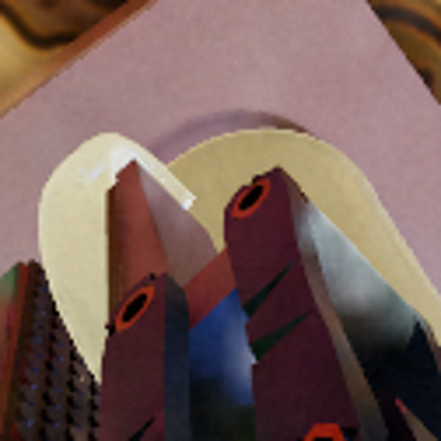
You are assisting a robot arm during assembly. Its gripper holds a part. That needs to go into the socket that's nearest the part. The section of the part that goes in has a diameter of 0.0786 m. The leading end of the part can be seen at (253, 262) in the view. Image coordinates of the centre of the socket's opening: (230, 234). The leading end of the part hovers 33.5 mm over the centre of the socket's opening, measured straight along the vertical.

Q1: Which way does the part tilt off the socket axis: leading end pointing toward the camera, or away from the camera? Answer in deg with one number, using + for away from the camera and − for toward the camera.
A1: -2
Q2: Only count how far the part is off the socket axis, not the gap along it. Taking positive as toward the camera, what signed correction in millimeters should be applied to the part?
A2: -6 mm
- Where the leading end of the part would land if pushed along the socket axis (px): (237, 213)
